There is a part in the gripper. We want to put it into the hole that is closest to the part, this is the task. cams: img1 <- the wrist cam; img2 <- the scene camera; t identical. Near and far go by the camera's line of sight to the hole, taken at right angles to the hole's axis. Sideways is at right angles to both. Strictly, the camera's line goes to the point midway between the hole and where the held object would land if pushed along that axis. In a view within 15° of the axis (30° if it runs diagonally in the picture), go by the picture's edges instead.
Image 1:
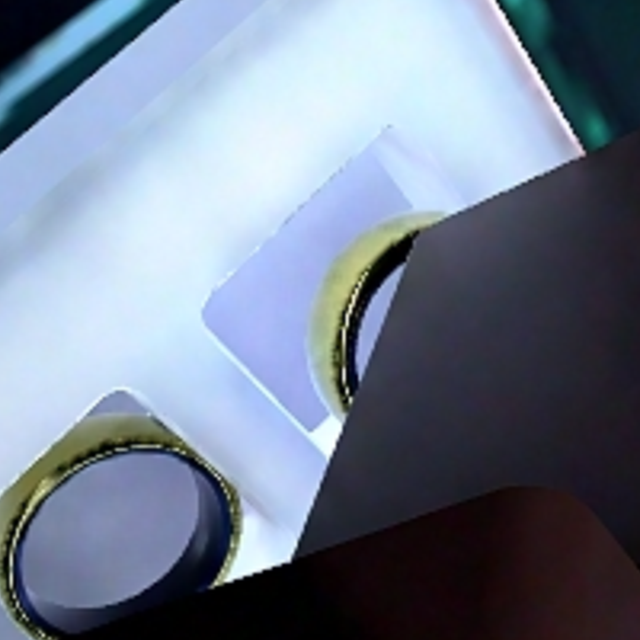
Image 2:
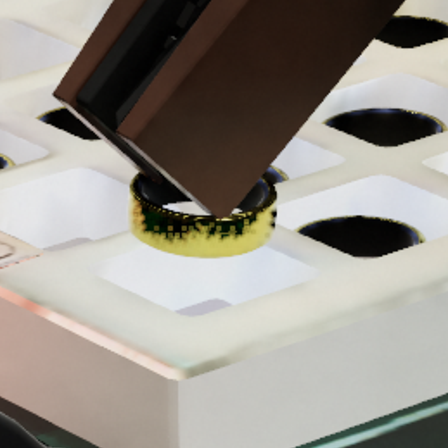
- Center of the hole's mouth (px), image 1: [379, 307]
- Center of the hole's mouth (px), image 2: [203, 270]
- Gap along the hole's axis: 7.1 mm
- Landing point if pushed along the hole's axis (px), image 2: [201, 270]
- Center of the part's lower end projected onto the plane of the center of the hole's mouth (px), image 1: [382, 308]
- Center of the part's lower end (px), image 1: [418, 328]
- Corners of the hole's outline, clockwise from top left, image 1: [191, 314], [399, 115], [531, 302], [359, 486]
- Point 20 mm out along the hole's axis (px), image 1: [491, 367]

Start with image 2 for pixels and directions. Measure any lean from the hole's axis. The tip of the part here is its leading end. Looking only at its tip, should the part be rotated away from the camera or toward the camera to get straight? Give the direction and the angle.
Toward the camera, 2.8°
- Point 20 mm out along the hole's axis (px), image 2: [201, 153]
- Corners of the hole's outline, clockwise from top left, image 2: [82, 267], [216, 225], [325, 273], [190, 318]

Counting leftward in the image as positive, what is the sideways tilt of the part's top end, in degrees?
-4.0°

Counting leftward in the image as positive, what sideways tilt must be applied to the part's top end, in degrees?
4.0°
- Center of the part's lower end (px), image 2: [200, 229]
